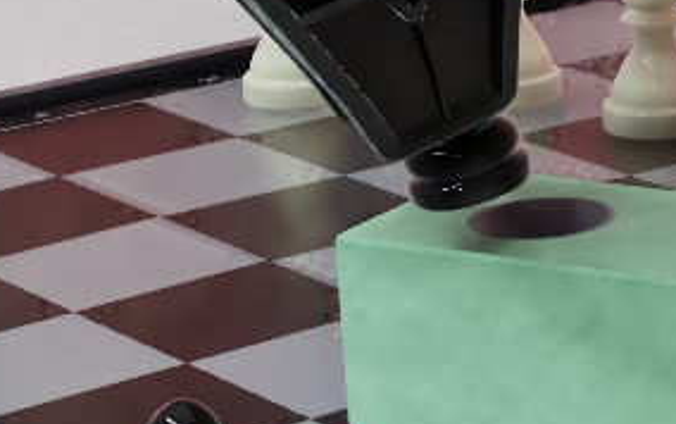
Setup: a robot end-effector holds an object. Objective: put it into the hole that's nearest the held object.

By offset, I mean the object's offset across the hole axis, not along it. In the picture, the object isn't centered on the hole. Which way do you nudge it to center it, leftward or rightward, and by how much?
Rightward, 6.4 mm
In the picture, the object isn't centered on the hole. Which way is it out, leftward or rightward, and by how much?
Leftward, 6.4 mm
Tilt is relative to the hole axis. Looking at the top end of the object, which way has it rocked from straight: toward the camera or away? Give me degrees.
Toward the camera, 4.3°
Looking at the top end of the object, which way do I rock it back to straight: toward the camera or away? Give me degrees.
Away from the camera, 4.3°
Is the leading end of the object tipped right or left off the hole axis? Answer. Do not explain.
Right
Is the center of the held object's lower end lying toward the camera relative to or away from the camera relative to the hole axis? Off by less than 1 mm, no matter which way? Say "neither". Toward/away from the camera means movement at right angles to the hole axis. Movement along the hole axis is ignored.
Toward
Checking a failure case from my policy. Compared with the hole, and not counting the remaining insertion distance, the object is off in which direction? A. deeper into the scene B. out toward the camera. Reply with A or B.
B
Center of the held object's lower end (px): (473, 186)
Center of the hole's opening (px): (541, 218)
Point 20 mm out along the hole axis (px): (528, 21)
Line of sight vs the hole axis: 73.6°
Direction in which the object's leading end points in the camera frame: [0.28, 0.90, 0.32]
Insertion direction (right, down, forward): [0.08, 0.96, 0.27]
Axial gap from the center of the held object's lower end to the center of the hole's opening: 0.56 cm
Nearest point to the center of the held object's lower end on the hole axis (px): (537, 164)
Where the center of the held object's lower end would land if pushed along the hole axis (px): (476, 241)
